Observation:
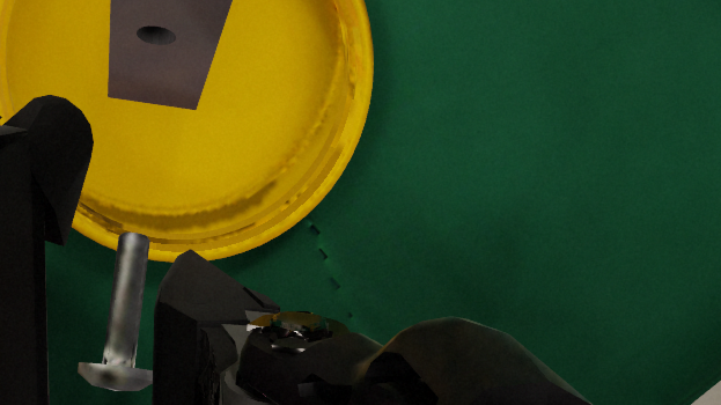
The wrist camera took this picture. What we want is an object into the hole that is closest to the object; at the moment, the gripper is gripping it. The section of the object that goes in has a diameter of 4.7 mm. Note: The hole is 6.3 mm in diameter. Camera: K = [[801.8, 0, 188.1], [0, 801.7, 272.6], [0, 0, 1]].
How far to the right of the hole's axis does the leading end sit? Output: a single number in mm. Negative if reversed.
+1

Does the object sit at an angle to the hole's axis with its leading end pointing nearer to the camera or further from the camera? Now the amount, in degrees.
1 degree nearer

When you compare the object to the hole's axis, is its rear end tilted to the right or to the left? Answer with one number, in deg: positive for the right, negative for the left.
0

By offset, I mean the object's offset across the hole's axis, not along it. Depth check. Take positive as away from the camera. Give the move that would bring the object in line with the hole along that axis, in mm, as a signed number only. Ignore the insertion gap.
+2

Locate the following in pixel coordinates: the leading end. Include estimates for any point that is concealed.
(134, 235)

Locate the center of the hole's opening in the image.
(156, 35)

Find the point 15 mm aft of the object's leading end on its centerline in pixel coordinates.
(122, 334)

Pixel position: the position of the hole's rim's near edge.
(157, 26)

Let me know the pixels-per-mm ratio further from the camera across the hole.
2.9

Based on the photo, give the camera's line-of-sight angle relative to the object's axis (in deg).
78

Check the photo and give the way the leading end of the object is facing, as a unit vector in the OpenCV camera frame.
[0.11, -0.98, 0.16]

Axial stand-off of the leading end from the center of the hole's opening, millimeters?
33 mm

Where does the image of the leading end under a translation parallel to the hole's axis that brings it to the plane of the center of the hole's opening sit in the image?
(160, 31)
